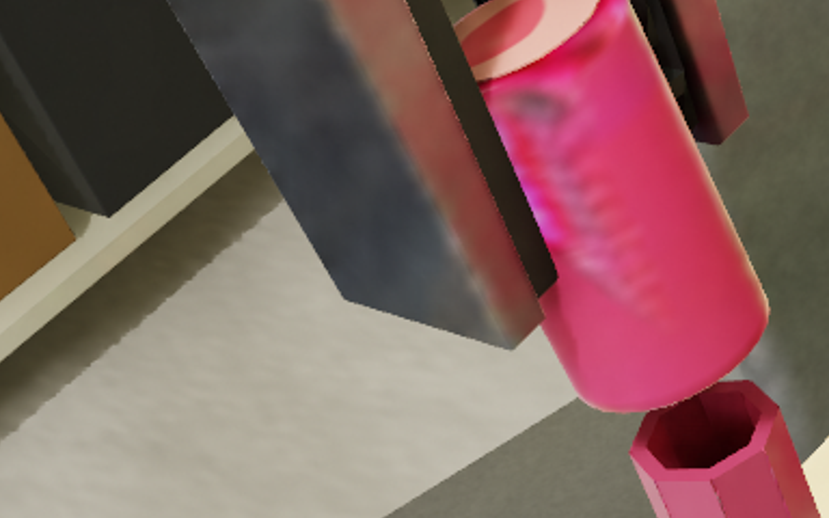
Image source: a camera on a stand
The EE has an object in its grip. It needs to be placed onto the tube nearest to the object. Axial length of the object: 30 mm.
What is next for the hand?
Swing the object's tail end 4° to the right and 5° toward the viewer, pivoting on its leading end. Then guide it straight on.
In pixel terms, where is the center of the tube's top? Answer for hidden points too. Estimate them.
(703, 430)
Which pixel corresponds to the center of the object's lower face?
(671, 346)
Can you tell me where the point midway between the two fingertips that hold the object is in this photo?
(541, 197)
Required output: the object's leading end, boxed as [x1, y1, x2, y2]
[575, 281, 770, 416]
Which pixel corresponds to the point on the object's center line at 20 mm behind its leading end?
(569, 143)
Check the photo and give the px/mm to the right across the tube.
12.2
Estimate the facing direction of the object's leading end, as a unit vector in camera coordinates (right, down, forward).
[0.42, 0.75, 0.52]
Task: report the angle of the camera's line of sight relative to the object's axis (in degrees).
59
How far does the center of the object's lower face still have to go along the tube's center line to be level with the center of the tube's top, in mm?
8.9 mm
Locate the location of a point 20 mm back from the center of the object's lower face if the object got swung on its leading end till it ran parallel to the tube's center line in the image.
(589, 145)
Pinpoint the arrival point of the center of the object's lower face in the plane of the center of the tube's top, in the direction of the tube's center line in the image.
(704, 428)
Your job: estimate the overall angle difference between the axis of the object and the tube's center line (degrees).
6
